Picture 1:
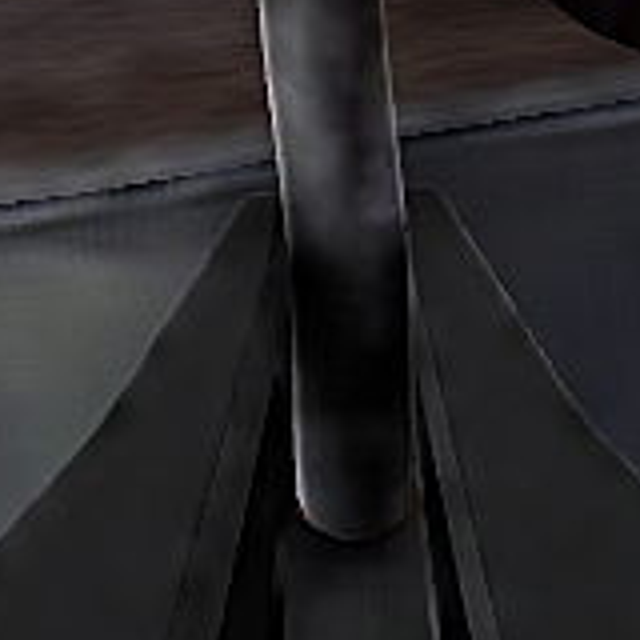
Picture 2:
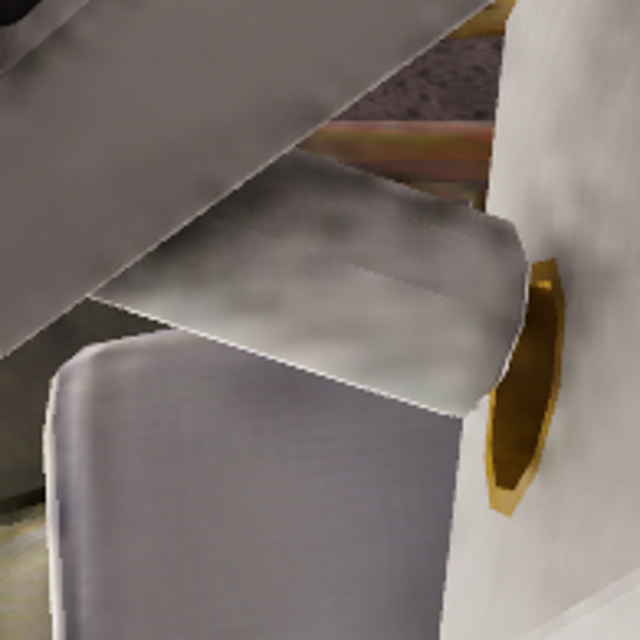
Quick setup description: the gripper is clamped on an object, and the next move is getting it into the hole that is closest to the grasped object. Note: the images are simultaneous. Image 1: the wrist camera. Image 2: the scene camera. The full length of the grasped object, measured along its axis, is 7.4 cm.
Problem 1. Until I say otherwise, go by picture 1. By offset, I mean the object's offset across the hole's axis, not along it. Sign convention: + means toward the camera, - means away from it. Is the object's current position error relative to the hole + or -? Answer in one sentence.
The error is +.

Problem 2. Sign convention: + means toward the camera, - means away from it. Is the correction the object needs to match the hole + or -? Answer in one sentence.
The correction is -.

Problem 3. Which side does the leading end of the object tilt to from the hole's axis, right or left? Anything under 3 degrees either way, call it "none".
Right

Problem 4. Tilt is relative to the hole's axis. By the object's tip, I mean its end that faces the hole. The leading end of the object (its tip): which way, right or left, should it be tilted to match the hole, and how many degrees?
Left, 4°

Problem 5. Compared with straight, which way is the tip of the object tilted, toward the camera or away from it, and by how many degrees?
Away from the camera, 10°

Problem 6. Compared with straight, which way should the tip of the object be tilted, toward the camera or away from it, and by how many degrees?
Toward the camera, 10°
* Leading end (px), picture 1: [354, 494]
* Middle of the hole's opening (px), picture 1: [349, 490]
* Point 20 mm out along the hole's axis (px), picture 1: [358, 343]
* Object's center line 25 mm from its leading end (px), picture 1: [346, 333]
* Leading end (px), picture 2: [486, 321]
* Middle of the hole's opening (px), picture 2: [522, 385]
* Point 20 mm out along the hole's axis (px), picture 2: [165, 312]
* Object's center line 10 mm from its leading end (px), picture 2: [317, 266]
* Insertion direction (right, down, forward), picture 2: [0.96, 0.20, 0.20]
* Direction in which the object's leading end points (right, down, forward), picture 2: [0.89, 0.29, 0.35]
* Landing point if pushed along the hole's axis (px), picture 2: [540, 333]
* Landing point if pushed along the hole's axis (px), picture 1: [352, 516]
